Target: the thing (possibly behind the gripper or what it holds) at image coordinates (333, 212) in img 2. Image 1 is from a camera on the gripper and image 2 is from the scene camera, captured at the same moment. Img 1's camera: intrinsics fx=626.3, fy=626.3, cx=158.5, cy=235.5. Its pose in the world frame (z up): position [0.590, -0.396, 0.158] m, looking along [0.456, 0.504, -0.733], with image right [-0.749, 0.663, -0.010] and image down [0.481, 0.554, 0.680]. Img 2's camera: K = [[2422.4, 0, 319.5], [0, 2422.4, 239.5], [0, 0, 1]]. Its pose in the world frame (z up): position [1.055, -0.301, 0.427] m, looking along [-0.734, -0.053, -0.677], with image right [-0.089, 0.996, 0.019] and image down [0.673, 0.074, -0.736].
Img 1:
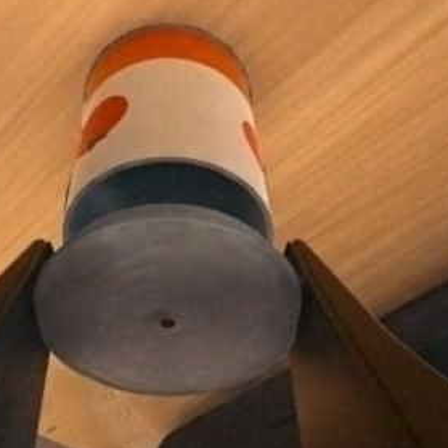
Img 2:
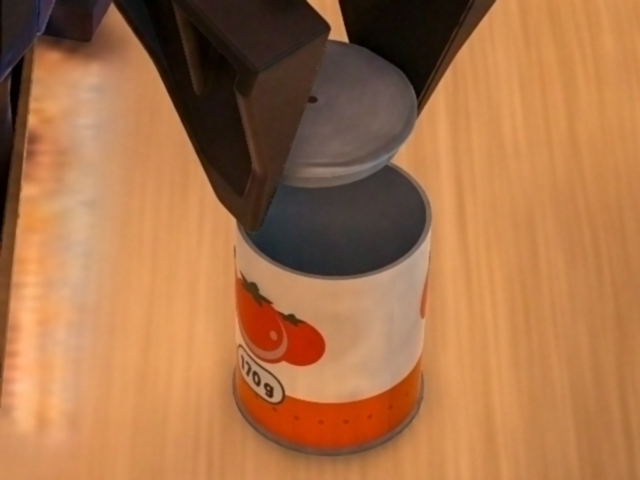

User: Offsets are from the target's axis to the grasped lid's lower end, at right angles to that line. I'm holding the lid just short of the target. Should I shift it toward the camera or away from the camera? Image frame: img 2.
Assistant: I should shift it toward the camera.
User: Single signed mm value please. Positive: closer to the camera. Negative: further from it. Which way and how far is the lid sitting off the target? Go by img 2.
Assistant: -5.4
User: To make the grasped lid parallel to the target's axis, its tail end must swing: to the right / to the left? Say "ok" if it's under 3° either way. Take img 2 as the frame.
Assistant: ok
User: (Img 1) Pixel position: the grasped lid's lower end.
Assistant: [167, 291]
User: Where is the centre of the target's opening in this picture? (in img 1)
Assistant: [167, 242]
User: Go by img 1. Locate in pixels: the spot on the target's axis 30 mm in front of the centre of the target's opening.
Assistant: [167, 360]
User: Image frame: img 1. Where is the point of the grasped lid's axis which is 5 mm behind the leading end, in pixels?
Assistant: [167, 312]
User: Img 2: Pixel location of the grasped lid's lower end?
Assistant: [311, 126]
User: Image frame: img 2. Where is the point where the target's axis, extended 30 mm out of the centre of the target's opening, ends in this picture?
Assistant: [336, 109]
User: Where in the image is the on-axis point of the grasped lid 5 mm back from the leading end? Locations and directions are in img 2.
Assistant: [312, 109]
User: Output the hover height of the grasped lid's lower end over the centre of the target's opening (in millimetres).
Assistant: 20.5 mm
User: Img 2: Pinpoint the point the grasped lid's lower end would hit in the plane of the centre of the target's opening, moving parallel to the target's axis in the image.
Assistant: [310, 196]
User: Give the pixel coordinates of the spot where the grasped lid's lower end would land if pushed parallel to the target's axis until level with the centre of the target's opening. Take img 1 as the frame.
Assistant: [167, 215]
